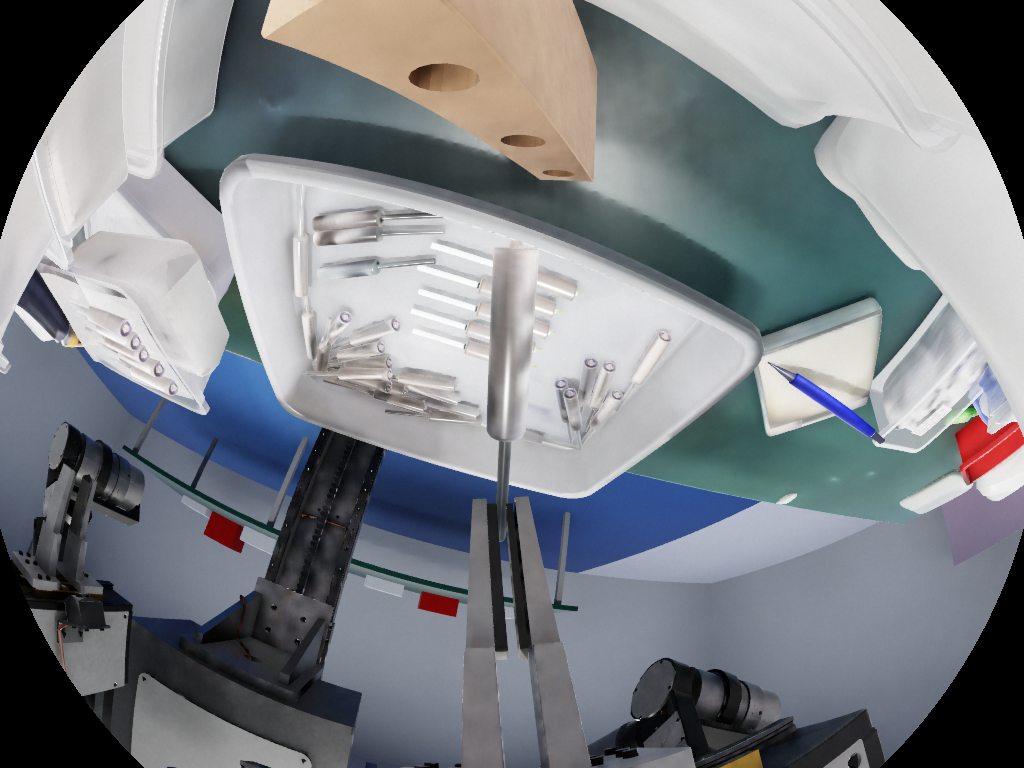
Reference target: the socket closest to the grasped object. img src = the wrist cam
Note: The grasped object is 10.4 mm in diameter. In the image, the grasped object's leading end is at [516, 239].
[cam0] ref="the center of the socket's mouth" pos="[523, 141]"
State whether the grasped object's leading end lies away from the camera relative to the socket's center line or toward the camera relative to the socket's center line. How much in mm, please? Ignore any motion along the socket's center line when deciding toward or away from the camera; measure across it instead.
8.8 mm toward
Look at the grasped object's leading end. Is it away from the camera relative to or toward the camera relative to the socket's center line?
toward
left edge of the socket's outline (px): [500, 140]
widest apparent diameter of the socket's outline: 45 px
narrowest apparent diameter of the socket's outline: 12 px
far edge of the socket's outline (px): [522, 147]
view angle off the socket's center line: 73°
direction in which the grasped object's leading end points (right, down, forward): [0.06, -0.93, -0.37]
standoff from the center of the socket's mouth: 26.5 mm
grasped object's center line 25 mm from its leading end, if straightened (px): [511, 344]
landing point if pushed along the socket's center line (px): [522, 130]
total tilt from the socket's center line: 1°
